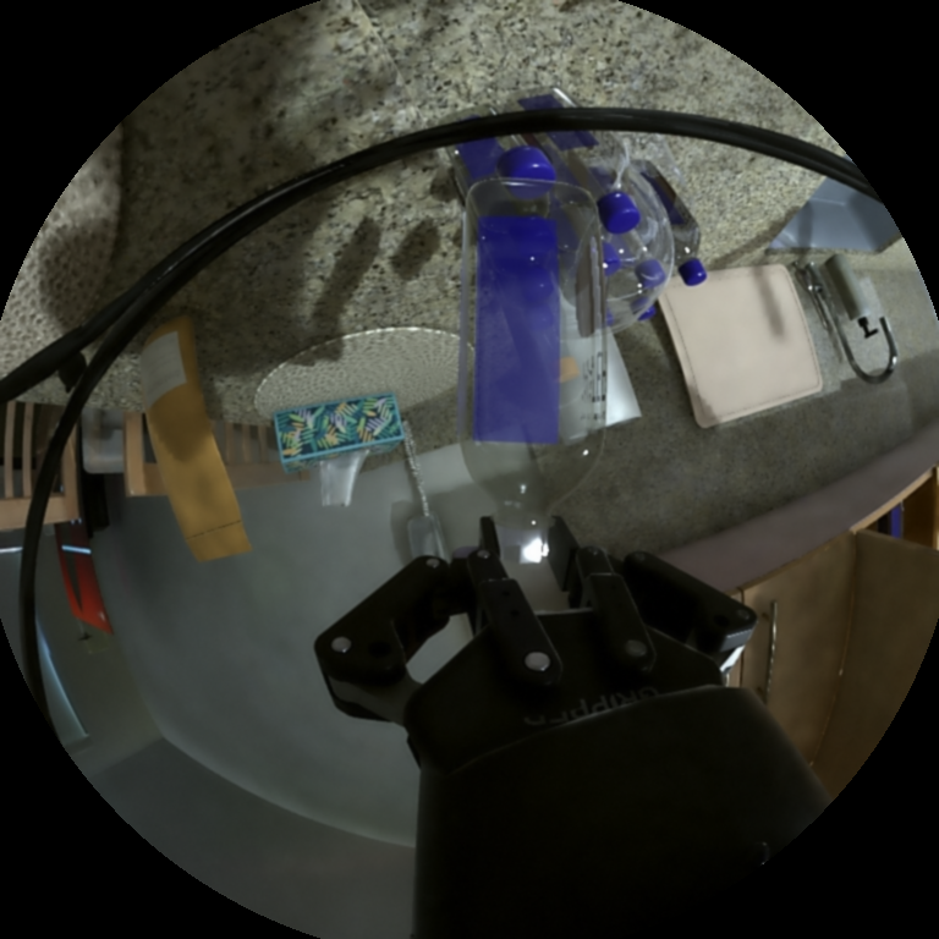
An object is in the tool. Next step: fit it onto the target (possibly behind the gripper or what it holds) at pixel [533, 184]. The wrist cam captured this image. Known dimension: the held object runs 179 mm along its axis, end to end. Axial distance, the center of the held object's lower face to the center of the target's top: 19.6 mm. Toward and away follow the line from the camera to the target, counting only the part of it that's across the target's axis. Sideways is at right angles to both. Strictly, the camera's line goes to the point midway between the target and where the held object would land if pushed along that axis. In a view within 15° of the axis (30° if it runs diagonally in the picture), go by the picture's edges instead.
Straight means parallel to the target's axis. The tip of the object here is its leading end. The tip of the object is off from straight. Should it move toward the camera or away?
away

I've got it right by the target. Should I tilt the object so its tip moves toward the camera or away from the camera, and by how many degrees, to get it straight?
Tip away from the camera, 2.6°

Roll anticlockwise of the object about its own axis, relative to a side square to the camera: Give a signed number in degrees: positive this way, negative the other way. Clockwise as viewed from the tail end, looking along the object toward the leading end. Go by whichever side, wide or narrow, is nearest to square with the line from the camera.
-6.7

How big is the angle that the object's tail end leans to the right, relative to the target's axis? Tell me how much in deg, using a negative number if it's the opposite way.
-20.2

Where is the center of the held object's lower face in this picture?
[527, 207]

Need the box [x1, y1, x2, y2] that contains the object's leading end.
[474, 175, 589, 235]

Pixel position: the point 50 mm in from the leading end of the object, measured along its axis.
[529, 289]

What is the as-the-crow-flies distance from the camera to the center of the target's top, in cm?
21.1 cm

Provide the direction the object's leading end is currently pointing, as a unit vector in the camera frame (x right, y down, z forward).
[0.03, -0.99, -0.15]

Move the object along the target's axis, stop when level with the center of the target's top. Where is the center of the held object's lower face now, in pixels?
[515, 185]

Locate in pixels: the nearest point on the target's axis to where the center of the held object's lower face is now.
[546, 205]
